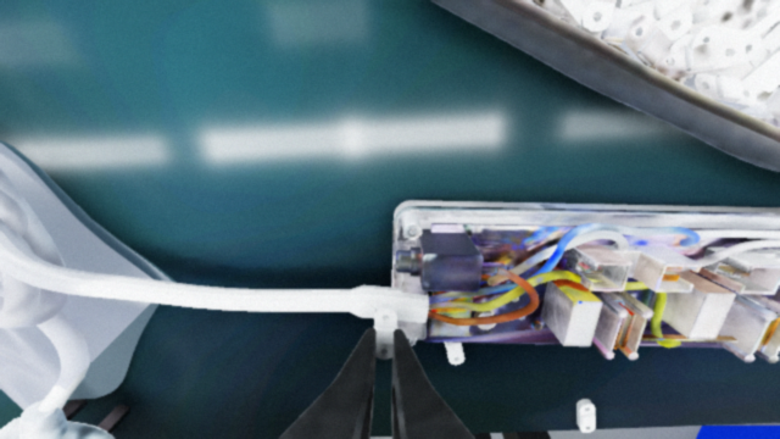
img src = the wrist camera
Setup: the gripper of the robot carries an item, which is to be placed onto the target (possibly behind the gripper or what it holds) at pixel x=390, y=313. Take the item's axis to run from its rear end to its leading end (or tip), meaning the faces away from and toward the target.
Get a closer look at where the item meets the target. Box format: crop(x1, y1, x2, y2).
crop(340, 250, 480, 390)
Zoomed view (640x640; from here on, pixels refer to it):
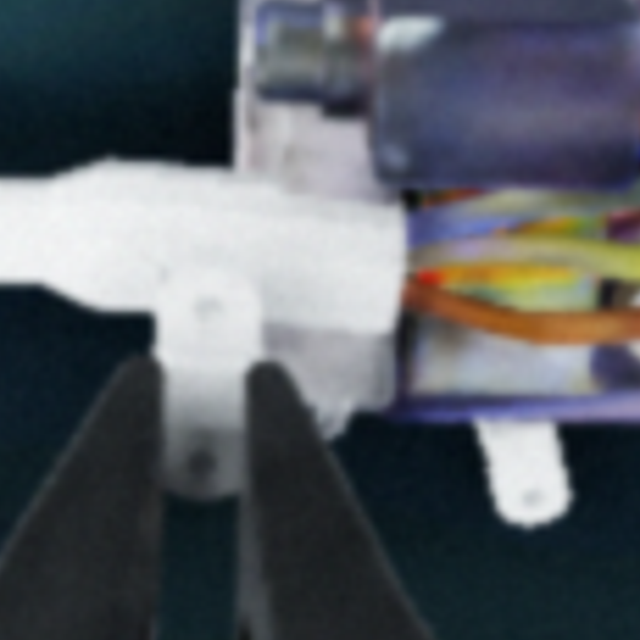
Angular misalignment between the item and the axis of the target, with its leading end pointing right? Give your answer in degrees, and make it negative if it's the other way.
0
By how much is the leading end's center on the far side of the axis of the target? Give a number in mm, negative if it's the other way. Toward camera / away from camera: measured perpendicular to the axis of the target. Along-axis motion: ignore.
3.4
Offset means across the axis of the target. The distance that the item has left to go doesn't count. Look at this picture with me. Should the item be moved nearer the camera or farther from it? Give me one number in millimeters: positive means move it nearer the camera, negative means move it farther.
+3.4 mm
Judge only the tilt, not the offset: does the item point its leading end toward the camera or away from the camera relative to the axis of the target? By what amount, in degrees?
away, 1°
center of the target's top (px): [231, 287]
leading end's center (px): [206, 360]
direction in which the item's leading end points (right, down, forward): [0.01, -0.29, 0.96]
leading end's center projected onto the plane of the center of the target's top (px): [207, 323]
